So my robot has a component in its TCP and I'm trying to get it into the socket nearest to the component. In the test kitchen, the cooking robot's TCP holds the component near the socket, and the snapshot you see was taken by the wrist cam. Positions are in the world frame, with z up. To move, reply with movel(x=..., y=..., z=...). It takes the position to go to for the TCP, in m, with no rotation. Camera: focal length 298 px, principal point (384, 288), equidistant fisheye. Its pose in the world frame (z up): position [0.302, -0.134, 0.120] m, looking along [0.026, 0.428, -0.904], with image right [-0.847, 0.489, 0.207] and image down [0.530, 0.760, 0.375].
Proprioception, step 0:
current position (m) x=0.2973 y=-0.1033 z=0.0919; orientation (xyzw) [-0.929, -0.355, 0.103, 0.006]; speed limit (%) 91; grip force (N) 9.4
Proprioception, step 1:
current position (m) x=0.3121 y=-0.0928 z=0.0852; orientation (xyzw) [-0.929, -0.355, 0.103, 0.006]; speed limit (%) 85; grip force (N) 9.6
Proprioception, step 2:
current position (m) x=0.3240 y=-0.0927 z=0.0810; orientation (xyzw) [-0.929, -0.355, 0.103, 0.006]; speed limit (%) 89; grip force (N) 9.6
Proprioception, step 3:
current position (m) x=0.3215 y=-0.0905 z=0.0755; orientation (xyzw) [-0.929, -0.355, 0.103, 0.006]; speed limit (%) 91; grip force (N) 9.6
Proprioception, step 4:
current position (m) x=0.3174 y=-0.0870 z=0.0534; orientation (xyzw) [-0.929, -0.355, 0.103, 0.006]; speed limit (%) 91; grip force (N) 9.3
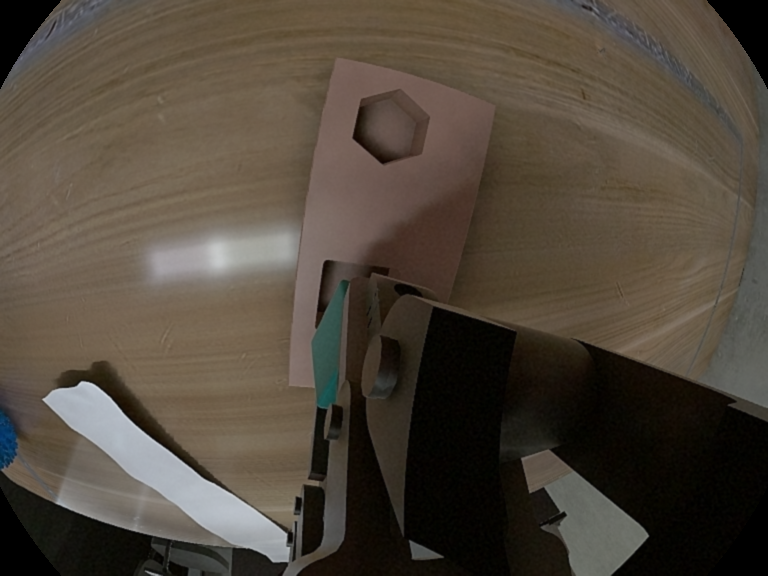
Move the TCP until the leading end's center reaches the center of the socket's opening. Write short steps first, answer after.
Now at x=0.3174 y=-0.0870 z=0.0534
Move by x=-0.0001 y=-0.0001 z=-0.0161
x: 0.3174 - 0.0001 = 0.3173
y: -0.0870 - 0.0001 = -0.0871
z: 0.0534 - 0.0161 = 0.0373
So: movel(x=0.3173, y=-0.0871, z=0.0373)

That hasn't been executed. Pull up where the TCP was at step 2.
x=0.3240 y=-0.0927 z=0.0810

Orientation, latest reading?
[-0.929, -0.355, 0.103, 0.006]
